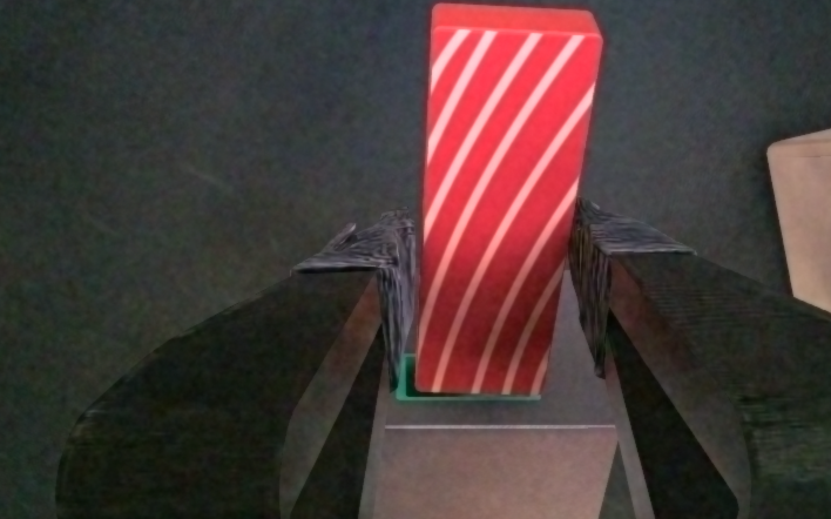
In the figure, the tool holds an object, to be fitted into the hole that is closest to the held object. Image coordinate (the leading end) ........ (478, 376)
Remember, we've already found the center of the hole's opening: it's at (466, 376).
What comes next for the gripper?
Roll the object 2 degrees counterclockwise, as seen from its back end. Shift the object 2.4 mm left and 12.8 mm away from the camera. Then guide it straight in.
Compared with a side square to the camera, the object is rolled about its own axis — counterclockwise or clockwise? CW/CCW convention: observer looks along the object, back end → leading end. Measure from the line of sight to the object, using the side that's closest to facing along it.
Counterclockwise
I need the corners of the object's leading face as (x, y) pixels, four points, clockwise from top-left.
(415, 356), (538, 359), (543, 397), (414, 393)
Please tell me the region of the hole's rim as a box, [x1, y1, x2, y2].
[405, 356, 531, 396]
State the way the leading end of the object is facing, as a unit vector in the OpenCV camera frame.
[-0.06, 0.83, 0.56]
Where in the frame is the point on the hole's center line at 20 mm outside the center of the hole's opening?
(473, 307)
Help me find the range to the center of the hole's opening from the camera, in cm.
18.8 cm
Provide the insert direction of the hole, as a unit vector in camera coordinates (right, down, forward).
[-0.07, 0.83, 0.55]
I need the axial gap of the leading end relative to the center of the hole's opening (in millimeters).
13.1
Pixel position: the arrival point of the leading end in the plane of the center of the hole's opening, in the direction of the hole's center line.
(473, 421)
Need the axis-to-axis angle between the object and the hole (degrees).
1
